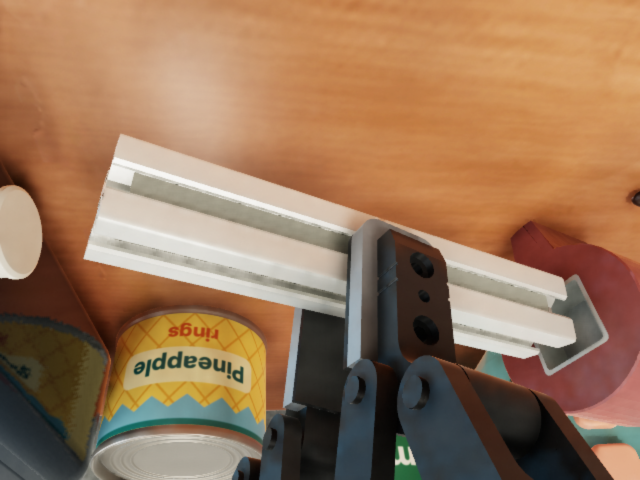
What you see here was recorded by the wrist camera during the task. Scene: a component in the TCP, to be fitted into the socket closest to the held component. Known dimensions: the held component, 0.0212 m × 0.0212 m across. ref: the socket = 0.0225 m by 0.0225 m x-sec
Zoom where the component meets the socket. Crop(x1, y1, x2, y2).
crop(380, 140, 640, 400)
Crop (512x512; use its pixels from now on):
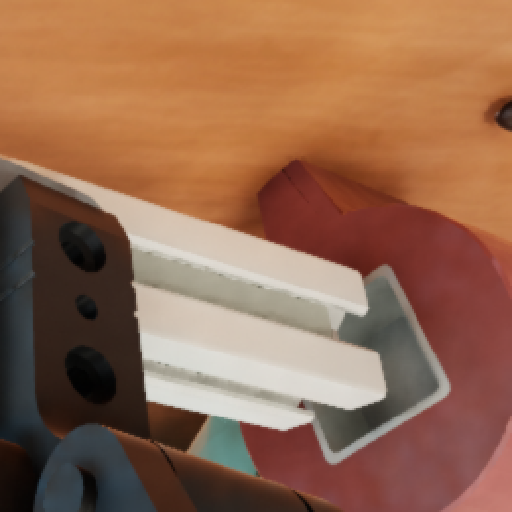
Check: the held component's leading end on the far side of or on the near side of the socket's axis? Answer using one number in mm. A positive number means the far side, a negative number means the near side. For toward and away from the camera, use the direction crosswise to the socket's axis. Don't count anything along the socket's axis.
-2.1
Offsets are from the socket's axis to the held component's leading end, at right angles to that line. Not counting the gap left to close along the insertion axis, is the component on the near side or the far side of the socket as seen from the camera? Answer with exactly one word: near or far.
near
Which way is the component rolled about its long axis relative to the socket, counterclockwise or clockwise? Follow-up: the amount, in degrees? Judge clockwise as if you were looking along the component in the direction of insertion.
14° clockwise
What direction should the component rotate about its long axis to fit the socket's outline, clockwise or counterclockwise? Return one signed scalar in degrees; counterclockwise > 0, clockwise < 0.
+14
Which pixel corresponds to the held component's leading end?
(318, 351)
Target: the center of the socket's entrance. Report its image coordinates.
(358, 363)
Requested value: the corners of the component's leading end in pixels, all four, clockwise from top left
(258, 312), (359, 267), (388, 397), (277, 432)
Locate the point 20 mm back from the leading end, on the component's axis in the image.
(225, 326)
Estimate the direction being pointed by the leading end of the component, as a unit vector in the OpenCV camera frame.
[0.88, 0.25, 0.41]
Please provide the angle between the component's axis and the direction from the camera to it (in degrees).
42
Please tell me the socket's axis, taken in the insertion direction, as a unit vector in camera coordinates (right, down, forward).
[0.88, 0.27, 0.40]
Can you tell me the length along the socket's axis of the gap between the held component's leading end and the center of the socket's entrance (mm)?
11.8
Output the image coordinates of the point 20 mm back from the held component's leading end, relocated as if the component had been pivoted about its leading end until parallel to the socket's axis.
(225, 323)
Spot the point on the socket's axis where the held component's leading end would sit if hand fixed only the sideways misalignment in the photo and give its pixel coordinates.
(307, 348)
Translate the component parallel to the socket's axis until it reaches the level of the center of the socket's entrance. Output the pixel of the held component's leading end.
(368, 366)
